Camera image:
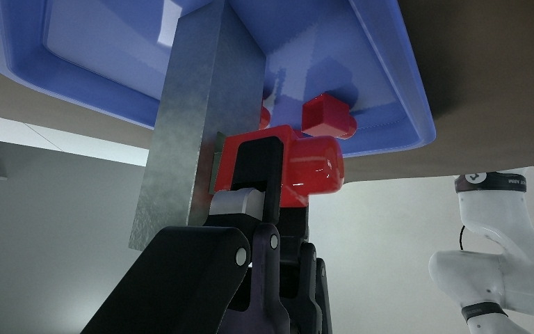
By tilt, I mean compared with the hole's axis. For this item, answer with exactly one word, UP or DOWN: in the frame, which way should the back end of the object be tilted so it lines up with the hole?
DOWN
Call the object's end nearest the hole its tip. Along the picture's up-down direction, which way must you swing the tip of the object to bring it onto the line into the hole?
Upward
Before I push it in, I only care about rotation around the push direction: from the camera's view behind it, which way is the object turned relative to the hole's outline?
Clockwise
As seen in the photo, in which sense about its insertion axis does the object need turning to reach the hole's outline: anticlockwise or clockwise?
anticlockwise
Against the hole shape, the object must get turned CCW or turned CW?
CCW
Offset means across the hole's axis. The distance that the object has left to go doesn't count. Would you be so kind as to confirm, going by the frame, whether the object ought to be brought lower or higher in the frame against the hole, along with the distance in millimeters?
Higher, 3.2 mm
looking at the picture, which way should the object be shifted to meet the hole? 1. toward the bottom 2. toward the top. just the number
2
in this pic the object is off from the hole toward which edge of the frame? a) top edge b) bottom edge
b
